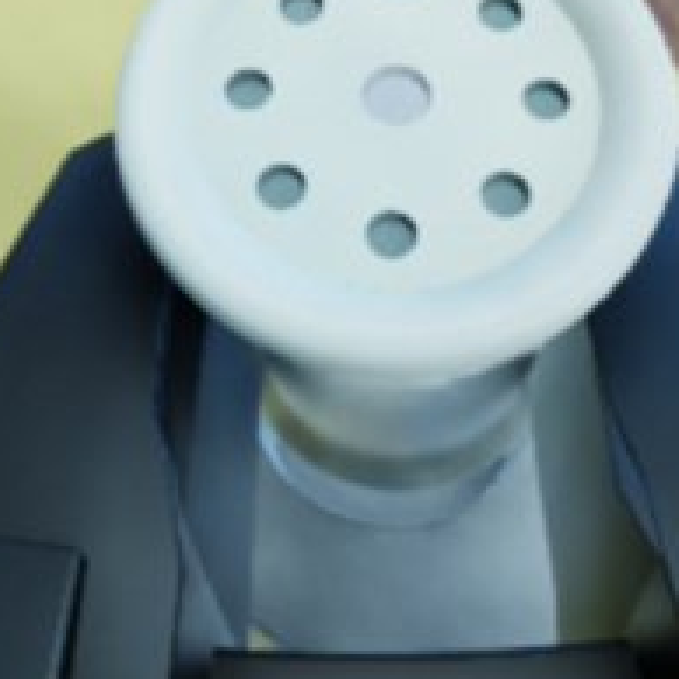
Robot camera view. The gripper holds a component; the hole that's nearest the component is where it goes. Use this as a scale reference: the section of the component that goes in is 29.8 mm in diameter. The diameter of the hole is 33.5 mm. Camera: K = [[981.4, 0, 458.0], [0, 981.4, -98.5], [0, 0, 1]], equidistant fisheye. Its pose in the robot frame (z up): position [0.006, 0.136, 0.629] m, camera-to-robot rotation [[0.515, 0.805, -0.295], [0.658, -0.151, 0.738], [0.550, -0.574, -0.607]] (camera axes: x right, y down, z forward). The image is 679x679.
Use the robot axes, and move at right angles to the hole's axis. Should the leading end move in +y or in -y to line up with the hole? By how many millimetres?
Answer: -y, 0.3 mm
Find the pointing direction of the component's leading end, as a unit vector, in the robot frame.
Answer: [0.28, 0.42, -0.86]
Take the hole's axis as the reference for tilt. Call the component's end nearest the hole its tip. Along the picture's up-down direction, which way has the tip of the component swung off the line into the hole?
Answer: Downward
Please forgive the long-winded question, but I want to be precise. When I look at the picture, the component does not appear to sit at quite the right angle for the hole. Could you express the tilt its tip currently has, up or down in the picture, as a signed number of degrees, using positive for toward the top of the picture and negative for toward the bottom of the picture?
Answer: -2°
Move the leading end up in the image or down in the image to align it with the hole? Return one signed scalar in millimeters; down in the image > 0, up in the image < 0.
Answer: +0.3
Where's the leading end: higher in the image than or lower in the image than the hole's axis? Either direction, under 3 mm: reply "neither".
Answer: neither
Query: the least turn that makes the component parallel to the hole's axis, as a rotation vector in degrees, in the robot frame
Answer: [0, 2, 1]
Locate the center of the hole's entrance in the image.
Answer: [394, 387]
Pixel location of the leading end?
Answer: [399, 341]
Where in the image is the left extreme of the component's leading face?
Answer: [245, 334]
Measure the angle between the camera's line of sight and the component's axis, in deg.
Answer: 16 deg
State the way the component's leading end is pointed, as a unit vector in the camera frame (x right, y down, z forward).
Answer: [-0.05, 0.66, 0.75]
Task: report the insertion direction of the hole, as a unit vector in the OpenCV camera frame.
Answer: [-0.07, 0.63, 0.77]
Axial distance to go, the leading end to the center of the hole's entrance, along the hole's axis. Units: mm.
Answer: Unclear when looking along the axis: about 16 to 29 mm. A side view would help.
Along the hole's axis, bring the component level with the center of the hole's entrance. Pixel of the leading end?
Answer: [396, 385]
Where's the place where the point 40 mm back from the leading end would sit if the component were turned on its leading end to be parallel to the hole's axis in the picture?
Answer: [412, 185]
